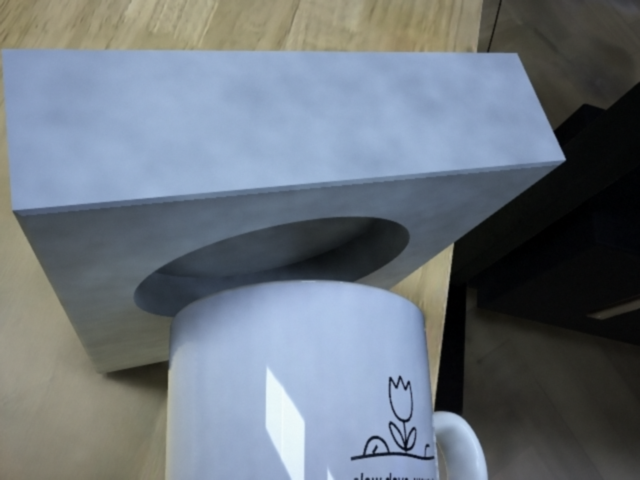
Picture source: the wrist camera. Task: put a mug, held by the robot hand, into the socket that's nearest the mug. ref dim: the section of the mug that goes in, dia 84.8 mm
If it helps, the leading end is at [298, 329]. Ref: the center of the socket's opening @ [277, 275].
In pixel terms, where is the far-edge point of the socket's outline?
[285, 304]
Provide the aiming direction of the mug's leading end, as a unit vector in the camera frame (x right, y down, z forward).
[-0.05, -0.87, 0.49]
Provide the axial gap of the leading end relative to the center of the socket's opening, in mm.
14.9
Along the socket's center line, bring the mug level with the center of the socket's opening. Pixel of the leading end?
[288, 288]
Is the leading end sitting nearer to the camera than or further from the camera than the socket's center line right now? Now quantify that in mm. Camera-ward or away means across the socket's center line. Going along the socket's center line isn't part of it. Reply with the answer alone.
19.5 mm further
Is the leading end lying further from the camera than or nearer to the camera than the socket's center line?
further
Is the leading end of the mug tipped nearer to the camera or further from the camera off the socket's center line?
further
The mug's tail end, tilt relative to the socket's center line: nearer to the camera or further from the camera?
nearer
